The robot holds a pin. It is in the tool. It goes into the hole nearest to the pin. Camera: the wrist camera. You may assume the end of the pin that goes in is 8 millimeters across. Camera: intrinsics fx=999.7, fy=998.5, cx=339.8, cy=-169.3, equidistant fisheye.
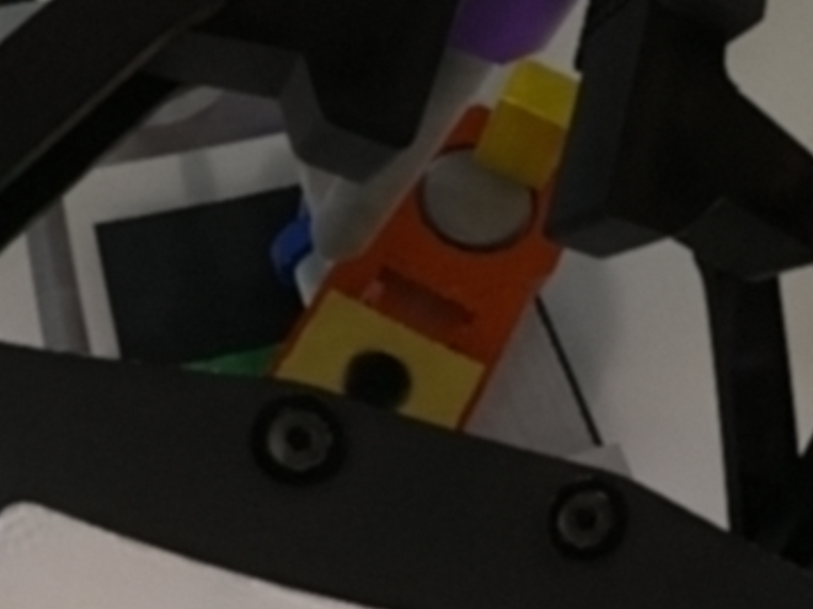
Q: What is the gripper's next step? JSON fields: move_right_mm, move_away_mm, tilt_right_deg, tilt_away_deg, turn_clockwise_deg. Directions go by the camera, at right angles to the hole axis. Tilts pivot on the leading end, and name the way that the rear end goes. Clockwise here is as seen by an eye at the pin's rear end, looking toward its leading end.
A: {"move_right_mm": 11.6, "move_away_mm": -14.3, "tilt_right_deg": -9, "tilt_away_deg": -7, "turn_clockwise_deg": 0}
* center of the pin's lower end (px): [331, 245]
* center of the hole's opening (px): [376, 382]
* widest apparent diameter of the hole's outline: 67 px
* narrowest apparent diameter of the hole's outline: 61 px
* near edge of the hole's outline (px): [366, 411]
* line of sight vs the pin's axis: 30 degrees
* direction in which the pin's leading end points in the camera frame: [-0.28, 0.73, 0.62]
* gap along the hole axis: 7.6 mm
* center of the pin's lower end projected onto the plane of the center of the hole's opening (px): [327, 265]
